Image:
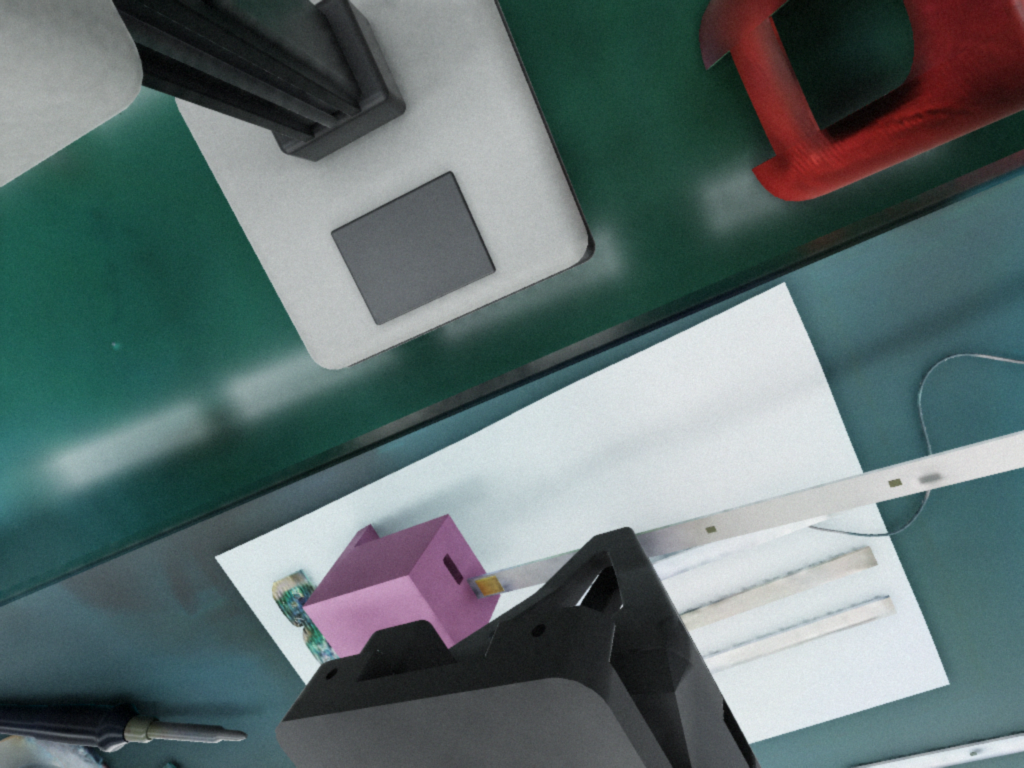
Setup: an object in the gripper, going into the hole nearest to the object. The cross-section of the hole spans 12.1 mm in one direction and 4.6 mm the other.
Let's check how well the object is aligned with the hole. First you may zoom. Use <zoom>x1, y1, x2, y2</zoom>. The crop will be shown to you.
<zoom>420, 530, 540, 650</zoom>
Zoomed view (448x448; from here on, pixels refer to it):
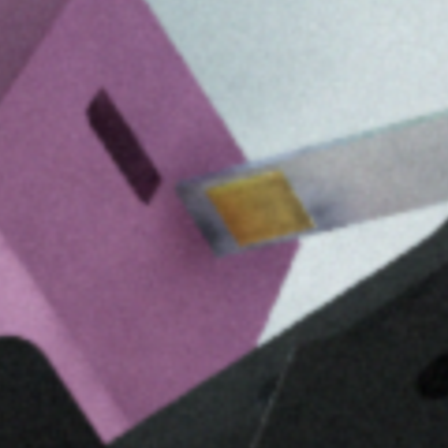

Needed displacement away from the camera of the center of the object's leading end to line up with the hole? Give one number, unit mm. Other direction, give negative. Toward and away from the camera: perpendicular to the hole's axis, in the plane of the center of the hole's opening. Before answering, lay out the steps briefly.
Leading end at (198, 219), hole at (123, 147)
Gap along the axis ≈ 0.5 mm
Pushed straight in, it lands at (194, 220)
Its miss has a component of 53.2 px away from the camera
Scale that way ≈ 6.0 px/mm
Offset = 53.2 / 6.0 = 8.9 mm
=> -8.9

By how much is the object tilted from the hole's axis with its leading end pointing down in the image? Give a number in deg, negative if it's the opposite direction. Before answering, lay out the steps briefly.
Leading end at (198, 219)
20 mm back along its center line: (358, 178)
If it were straight, that would be at (358, 176)
The difference has a component of 2.5 px down in the image
At about 10.74 px/mm, that's 2.5 / 10.74 = 0.2 mm
Its tail end leans asin(0.2 / 20) = 1° that way, so its leading end points up in the image
=> -1

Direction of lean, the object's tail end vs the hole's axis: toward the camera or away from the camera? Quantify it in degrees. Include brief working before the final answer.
If it were straight, the object would be seen about 54° from end-on
It's seen about 54° from end-on
Its tail end leans 54 - 54 = 0°
=> 0°
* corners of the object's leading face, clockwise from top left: (178, 180), (221, 249), (217, 258), (173, 189)
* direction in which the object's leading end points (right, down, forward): [-0.82, 0.37, 0.44]
